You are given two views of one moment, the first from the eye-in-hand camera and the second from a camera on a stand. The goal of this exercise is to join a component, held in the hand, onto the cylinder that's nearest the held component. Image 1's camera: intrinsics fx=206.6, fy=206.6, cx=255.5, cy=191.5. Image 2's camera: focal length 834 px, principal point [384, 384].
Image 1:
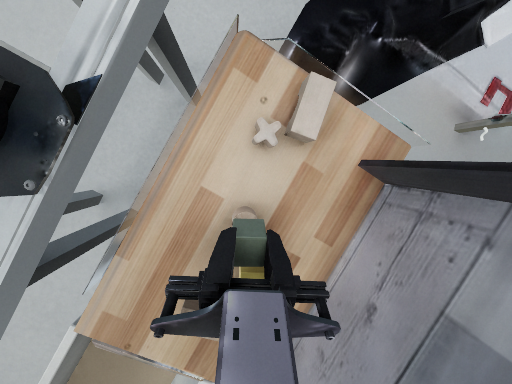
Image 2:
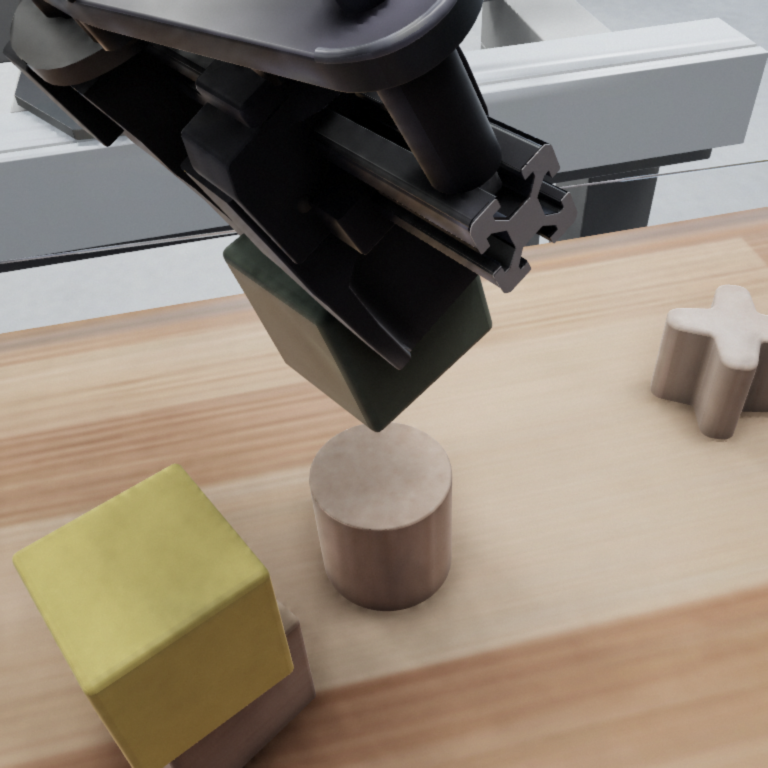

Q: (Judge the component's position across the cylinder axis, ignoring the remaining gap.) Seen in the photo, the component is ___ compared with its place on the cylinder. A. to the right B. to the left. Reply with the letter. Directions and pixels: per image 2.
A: A
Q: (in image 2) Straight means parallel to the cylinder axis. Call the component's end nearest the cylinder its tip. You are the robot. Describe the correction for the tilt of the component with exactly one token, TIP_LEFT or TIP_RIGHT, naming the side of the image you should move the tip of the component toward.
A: TIP_LEFT
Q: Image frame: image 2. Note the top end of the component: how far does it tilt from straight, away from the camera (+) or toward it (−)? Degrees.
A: -8.0°
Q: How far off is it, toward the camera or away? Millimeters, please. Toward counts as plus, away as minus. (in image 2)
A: -1.7 mm
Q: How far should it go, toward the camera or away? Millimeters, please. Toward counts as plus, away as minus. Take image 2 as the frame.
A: +1.7 mm
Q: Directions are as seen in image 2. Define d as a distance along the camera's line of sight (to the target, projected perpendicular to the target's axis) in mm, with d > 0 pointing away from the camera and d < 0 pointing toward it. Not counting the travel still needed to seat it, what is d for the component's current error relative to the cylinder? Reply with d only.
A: 1.7
